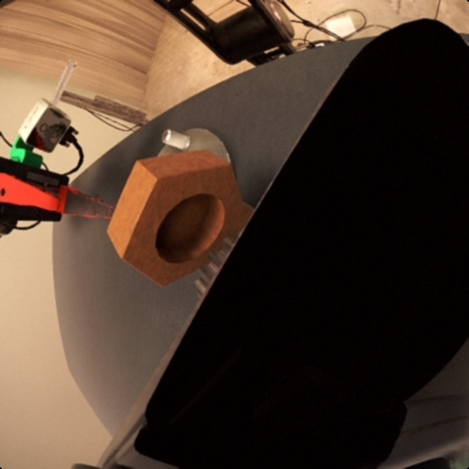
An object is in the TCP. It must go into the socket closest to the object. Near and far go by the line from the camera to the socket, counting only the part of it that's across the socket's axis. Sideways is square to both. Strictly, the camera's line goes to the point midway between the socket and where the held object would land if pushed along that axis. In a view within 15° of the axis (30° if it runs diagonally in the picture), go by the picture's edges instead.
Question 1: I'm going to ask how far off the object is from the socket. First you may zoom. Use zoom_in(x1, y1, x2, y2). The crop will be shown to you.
zoom_in(130, 150, 300, 320)
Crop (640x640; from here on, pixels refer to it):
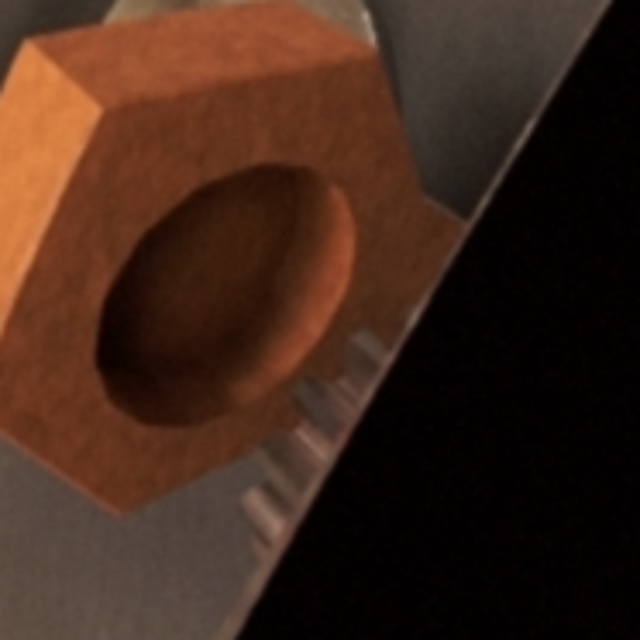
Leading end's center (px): (379, 440)
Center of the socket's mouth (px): (234, 304)
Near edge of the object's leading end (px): (306, 369)
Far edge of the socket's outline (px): (296, 365)
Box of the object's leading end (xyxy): [236, 298, 501, 563]
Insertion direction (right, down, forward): [-0.66, -0.55, 0.51]
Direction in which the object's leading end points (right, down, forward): [-0.62, -0.52, 0.58]
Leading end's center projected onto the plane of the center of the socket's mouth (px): (256, 321)
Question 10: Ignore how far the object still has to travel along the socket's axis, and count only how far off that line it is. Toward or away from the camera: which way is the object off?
Away from the camera
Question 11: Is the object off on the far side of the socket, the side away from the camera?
Yes
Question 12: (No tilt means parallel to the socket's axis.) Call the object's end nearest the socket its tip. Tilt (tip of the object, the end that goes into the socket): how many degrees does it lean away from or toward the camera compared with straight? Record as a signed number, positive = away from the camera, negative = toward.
4.6°
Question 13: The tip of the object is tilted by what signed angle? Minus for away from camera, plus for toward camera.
-4.6°
